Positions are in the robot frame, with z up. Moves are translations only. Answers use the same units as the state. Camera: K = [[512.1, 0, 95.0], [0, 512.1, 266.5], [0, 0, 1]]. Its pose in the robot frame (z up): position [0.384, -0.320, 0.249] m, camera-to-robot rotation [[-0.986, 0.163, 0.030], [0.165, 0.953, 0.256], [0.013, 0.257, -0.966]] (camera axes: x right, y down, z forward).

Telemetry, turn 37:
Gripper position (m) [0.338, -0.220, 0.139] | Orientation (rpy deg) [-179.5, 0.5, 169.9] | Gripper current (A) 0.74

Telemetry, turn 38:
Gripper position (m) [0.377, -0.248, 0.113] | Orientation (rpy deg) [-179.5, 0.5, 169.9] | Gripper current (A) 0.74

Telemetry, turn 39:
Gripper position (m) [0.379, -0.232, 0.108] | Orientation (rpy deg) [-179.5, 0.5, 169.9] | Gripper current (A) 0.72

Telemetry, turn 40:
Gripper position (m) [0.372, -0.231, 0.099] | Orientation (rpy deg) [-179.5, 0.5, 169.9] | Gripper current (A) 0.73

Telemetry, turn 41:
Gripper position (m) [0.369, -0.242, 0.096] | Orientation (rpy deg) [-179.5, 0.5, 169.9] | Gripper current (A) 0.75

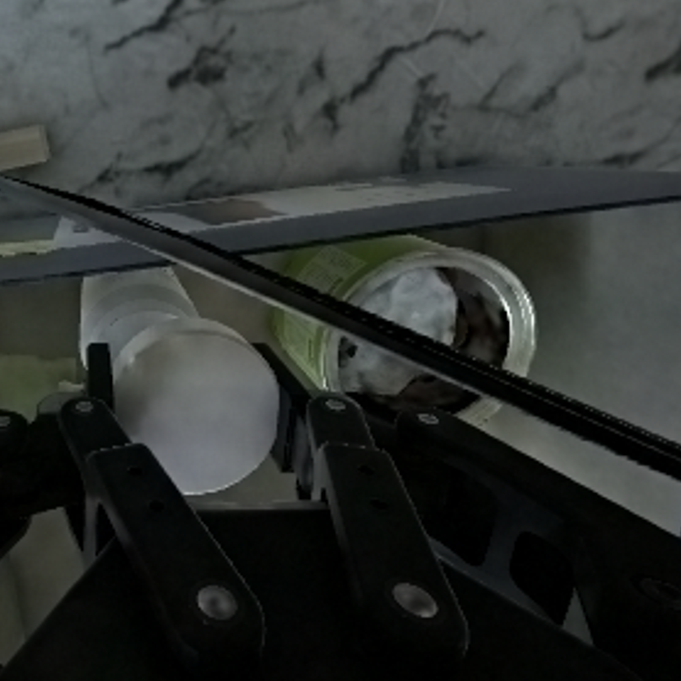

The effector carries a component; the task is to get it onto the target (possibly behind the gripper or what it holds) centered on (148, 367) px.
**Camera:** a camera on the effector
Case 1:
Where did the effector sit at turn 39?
[0.379, -0.232, 0.108]
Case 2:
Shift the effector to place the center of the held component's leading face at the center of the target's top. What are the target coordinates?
[0.377, -0.241, 0.073]
